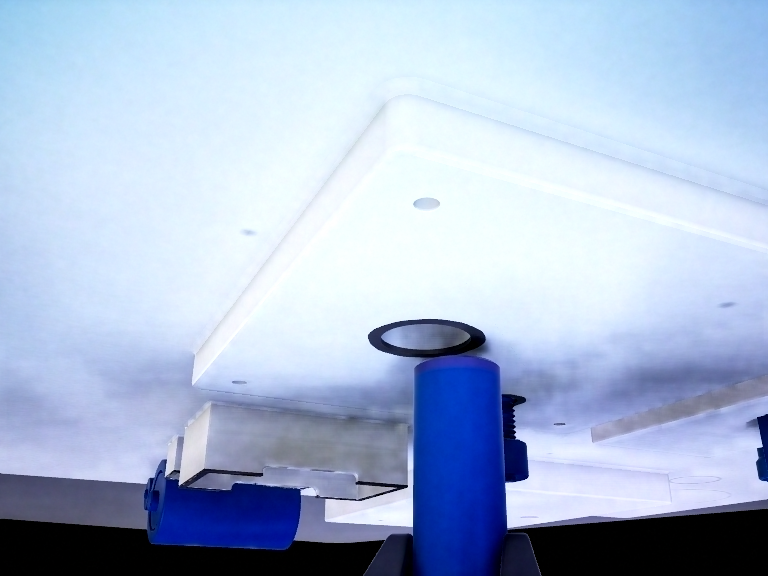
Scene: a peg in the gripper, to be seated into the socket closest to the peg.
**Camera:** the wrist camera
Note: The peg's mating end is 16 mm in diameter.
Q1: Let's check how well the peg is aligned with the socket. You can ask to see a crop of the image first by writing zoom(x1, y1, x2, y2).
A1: zoom(280, 146, 710, 576)
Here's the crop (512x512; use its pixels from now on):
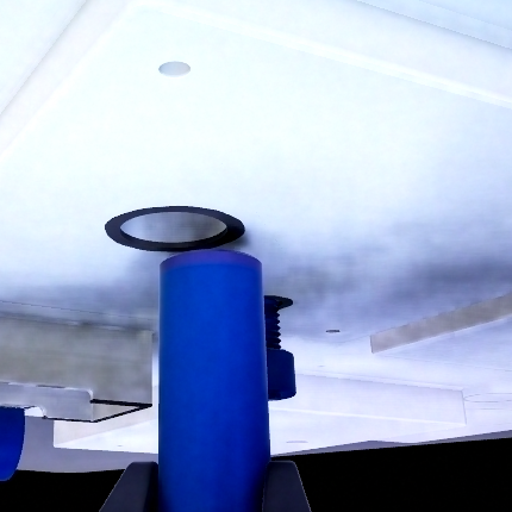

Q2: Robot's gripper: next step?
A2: Shift the peg 5.7 mm left. Then slide it straight in.
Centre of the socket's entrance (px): [173, 230]
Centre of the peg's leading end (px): [210, 264]
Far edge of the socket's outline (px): [174, 247]
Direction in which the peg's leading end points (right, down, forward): [0.01, -0.92, 0.40]
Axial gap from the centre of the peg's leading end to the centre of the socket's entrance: 5.6 mm
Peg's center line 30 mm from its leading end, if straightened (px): [216, 466]
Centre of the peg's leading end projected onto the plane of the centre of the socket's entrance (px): [209, 230]
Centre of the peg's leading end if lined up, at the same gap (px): [173, 264]
